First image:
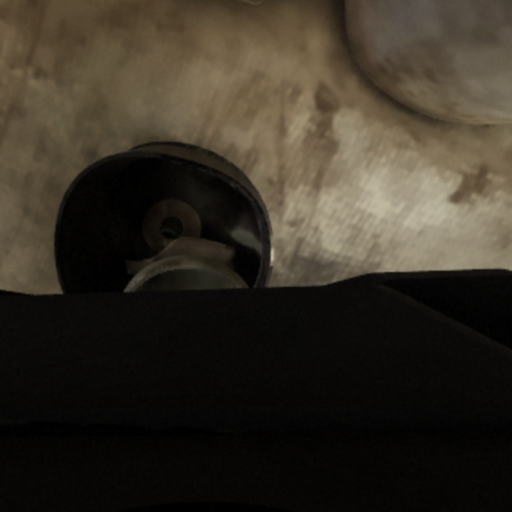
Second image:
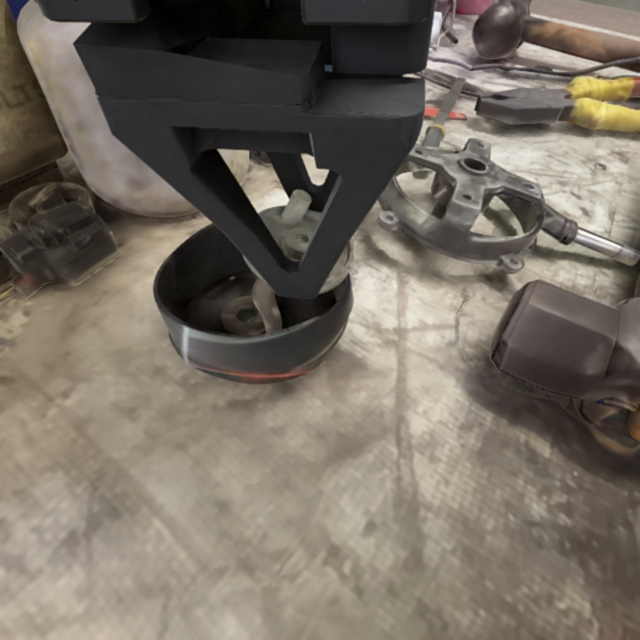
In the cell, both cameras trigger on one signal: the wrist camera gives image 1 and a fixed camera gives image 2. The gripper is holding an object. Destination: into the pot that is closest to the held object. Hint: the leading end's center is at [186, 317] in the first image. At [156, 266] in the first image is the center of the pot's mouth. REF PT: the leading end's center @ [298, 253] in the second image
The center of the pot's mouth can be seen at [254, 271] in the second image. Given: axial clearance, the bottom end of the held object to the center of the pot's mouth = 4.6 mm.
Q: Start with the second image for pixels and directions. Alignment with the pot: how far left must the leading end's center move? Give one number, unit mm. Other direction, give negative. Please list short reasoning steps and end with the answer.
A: Leading end at [298, 253], pot at [254, 271]
Gap along the axis ≈ 4.6 mm
Pushed straight in, it lands at [298, 262]
Its miss has a component of 44.8 px right
Scale that way ≈ 2.55 px/mm
Offset = 44.8 / 2.55 = 17.6 mm
Answer: 17.6
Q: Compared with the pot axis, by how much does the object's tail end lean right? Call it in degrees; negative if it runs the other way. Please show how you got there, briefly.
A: Leading end at [298, 253]
10 mm back along its center line: [302, 233]
If it were straight, that would be at [298, 232]
The difference has a component of 4.1 px right
At about 2.67 px/mm, that's 4.1 / 2.67 = 1.5 mm
Its tail end leans asin(1.5 / 10) = 9° that way, so its leading end points left
Answer: 9
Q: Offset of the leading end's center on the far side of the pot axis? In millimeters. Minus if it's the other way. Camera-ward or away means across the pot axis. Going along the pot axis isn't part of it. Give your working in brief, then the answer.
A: The second image: leading end at [298, 253], pot at [254, 271]
The first image: leading end at [186, 317], pot at [156, 266]
Let g be the gap along the axis, d the offset away from the second image's camera, and s the offset to the right in the second image
s ≈ 17.6 mm
In the second image it looks 5.6 mm out along the axis: 0.74 g + 0.67 d - 0.05 s = 5.6
In the first image it looks 12.6 mm out along the axis: 0.3 g - 0.55 d + 0.78 s = 12.6
Solving: g = 4.6 mm, d = 4.6 mm
Answer: 4.6
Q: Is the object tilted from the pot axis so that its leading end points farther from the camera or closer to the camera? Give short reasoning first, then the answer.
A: If it were straight, the object would be seen about 50° from end-on
It's seen about 47° from end-on
Its tail end leans 50 - 47 = 3° closer to the camera, so its leading end points farther from the camera
Answer: Farther
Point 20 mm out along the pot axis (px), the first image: [150, 287]
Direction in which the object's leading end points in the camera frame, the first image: [0.06, -0.39, 0.92]
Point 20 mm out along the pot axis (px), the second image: [249, 229]
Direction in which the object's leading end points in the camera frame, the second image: [-0.20, 0.60, 0.77]
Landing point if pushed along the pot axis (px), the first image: [186, 311]
